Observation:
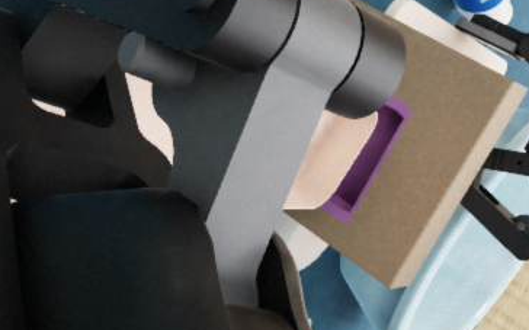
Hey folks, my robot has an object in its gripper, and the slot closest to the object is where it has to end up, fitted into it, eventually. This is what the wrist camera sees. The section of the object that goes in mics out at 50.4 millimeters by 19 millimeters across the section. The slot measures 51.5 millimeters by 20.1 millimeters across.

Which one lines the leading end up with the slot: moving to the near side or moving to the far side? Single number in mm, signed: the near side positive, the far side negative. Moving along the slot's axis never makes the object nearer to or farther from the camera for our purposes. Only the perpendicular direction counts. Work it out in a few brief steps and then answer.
Leading end at (338, 149), slot at (358, 154)
Gap along the axis ≈ 32.1 mm
Pushed straight in, it lands at (370, 154)
Its miss has a component of 10.9 px to the near side
Scale that way ≈ 2.04 px/mm
Offset = 10.9 / 2.04 = 5.3 mm
Final answer: -5.3

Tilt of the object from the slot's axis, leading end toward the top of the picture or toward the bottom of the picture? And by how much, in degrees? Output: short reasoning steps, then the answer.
Leading end at (338, 149)
50 mm back along its center line: (278, 142)
If it were straight, that would be at (279, 139)
The difference has a component of 3.1 px toward the bottom of the picture
At about 2.72 px/mm, that's 3.1 / 2.72 = 1.1 mm
Its rear end leans asin(1.1 / 50) = 1° that way, so its leading end points toward the top of the picture
Final answer: Up, 1°

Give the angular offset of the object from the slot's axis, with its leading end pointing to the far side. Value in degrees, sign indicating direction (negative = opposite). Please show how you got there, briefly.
Leading end at (338, 149)
50 mm back along its center line: (278, 142)
If it were straight, that would be at (279, 139)
The difference has a component of 0.1 px to the far side
At about 2.35 px/mm, that's 0.1 / 2.35 = 0.0 mm
Its rear end leans asin(0.0 / 50) = 0° that way
Final answer: 0

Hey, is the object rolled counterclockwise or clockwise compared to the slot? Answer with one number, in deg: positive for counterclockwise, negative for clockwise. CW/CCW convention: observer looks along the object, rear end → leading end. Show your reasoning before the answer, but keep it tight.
Across its leading end, its midline runs from (315, 186) to (362, 111)
Matched to the slot, that would run from (317, 187) to (360, 110)
So it's rolled about 4° clockwise
Final answer: -4

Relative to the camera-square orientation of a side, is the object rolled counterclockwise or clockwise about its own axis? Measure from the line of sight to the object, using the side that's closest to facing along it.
Clockwise

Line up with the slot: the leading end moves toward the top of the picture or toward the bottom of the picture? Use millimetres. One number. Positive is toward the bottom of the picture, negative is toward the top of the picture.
0.9
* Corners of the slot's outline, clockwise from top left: (369, 94), (405, 115), (348, 214), (315, 191)
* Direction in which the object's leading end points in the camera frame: [0.55, 0.04, 0.83]
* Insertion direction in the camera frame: [0.55, 0.06, 0.83]
